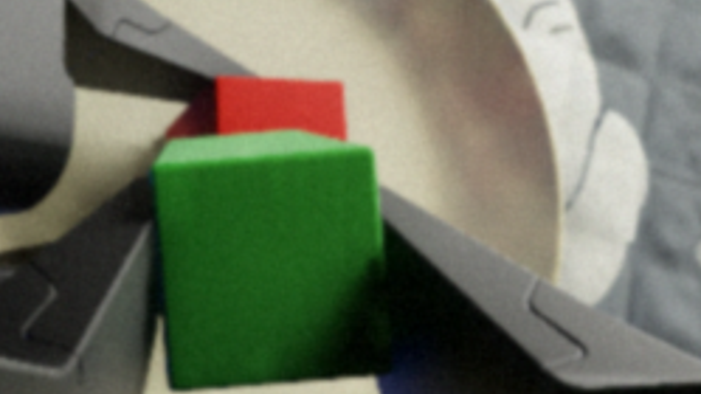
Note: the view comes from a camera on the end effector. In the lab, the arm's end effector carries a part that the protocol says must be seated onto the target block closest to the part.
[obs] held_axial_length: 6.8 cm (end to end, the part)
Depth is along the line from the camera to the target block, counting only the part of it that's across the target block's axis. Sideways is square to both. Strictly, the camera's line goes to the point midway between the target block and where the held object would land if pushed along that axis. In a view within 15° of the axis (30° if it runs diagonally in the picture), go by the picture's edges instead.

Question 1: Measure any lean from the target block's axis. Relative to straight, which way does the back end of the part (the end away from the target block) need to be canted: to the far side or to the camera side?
Far side

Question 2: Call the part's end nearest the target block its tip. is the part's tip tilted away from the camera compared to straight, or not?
yes

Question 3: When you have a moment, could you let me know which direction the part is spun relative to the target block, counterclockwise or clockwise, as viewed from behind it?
Counterclockwise

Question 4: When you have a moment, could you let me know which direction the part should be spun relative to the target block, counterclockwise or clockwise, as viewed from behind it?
Clockwise

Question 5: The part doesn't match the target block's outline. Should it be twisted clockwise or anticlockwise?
clockwise

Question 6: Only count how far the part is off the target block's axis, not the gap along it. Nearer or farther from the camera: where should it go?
farther

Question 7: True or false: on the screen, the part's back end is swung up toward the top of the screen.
False

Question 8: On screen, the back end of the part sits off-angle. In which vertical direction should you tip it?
Up

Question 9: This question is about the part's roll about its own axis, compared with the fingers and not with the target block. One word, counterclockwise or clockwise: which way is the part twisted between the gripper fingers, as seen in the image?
counterclockwise

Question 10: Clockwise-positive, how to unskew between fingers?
+6°

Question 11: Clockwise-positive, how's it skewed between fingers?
-6°

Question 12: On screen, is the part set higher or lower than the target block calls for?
lower
